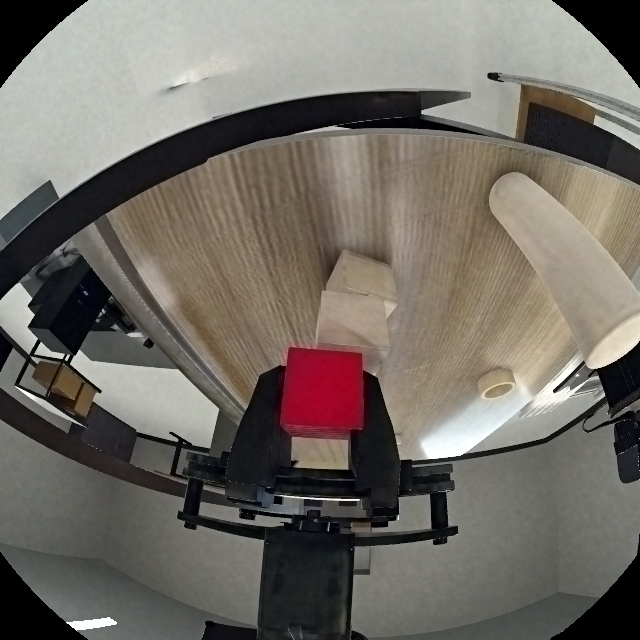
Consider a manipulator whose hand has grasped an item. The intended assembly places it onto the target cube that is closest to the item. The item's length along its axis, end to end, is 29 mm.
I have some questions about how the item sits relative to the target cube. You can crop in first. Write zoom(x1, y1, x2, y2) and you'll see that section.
zoom(210, 260, 460, 510)
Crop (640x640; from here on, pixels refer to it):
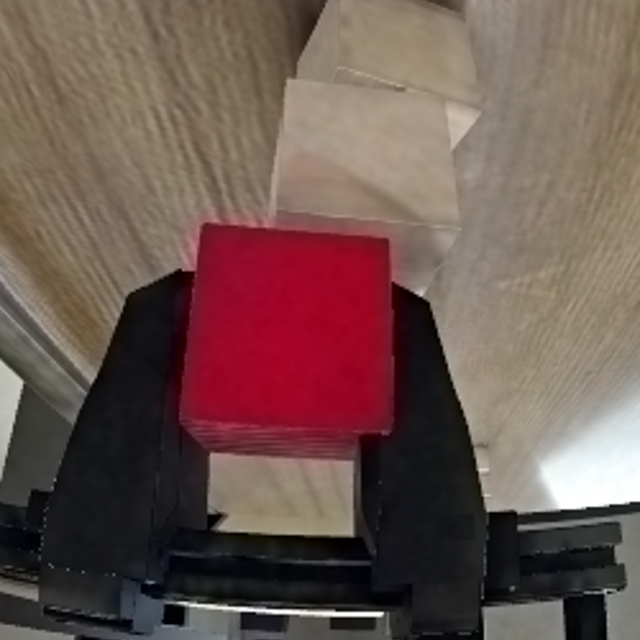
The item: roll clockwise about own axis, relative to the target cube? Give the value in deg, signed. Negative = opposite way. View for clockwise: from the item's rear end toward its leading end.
-1
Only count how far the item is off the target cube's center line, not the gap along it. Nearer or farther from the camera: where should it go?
farther
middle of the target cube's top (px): [353, 268]
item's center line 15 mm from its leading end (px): [283, 355]
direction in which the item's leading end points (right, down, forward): [0.05, -0.84, 0.55]
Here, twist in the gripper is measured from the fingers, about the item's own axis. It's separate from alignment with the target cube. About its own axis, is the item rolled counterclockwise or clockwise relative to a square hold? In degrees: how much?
7° clockwise
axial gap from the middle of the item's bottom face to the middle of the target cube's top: 2.9 mm
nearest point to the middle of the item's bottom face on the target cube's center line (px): [353, 282]
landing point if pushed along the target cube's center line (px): [289, 254]
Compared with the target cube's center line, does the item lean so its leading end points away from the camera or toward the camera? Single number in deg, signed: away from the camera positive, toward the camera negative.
-7
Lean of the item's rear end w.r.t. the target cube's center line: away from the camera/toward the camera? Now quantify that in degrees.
7° away
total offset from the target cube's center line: 11.7 mm
